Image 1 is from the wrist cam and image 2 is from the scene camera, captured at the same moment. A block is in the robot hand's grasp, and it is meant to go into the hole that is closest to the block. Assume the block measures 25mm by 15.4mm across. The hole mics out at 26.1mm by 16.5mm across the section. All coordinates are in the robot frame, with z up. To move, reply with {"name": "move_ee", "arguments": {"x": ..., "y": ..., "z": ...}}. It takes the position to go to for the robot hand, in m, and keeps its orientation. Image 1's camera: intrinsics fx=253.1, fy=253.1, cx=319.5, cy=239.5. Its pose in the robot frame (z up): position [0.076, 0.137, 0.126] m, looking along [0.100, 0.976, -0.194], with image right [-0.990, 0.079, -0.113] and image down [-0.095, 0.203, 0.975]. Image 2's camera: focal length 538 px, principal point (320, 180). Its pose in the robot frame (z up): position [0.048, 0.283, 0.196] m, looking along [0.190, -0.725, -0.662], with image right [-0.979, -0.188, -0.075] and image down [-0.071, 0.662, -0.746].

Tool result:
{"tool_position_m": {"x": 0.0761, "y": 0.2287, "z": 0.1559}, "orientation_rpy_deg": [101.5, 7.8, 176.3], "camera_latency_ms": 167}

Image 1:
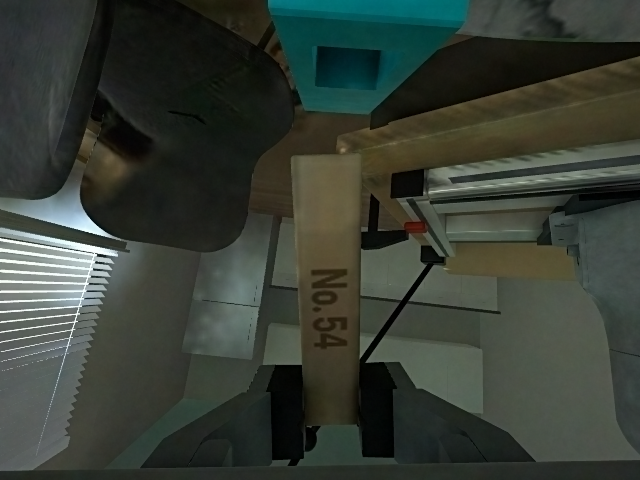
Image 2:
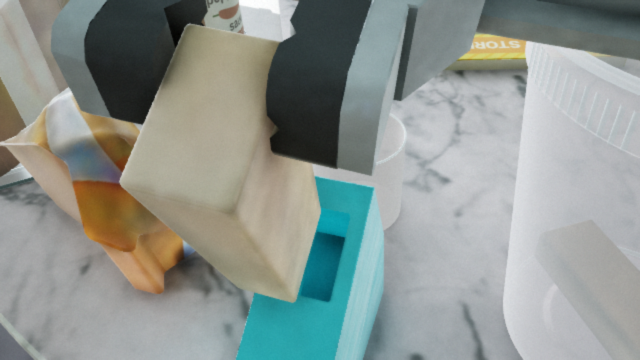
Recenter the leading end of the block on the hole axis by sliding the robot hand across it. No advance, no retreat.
{"name": "move_ee", "arguments": {"x": 0.0711, "y": 0.2256, "z": 0.1576}}
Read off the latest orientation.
[101.5, 7.8, 176.3]
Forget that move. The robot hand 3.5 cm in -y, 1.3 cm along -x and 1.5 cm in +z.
{"name": "move_ee", "arguments": {"x": 0.0631, "y": 0.1937, "z": 0.1709}}
